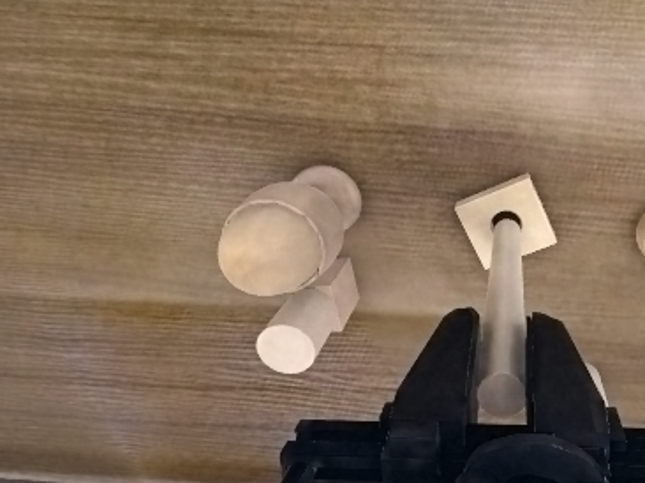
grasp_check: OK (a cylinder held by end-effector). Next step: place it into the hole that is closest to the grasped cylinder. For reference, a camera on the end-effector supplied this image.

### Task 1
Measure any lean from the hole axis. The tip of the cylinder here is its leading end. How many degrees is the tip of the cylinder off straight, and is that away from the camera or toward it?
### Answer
5°, away from the camera
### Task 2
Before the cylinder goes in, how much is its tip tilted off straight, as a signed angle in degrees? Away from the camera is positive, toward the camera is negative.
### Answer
+5°
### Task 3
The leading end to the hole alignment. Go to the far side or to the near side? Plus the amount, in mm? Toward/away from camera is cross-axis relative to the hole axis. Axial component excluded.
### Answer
near side, 3.5 mm
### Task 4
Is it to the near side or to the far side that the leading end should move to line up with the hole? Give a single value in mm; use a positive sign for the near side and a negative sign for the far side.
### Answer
+3.5
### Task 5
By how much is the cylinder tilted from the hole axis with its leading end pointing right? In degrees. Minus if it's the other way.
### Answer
0
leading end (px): (507, 231)
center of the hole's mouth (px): (506, 225)
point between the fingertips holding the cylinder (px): (503, 341)
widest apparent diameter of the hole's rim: 30 px
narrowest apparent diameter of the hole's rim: 28 px
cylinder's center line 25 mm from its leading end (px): (507, 250)
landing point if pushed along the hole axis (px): (507, 230)
